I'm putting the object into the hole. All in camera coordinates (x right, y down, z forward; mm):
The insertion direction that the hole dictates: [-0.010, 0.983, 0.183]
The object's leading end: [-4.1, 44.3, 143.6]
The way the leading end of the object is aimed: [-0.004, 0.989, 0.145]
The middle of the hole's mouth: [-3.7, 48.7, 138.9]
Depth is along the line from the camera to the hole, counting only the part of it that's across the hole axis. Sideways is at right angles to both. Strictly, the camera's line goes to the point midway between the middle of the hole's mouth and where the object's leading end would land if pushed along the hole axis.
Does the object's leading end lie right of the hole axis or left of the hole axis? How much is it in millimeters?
0 mm
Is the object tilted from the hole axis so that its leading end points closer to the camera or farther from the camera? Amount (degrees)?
closer, 2°
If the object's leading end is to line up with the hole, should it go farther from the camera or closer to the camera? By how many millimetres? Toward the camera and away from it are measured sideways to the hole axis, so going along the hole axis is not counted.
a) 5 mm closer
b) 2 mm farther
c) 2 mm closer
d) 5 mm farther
a
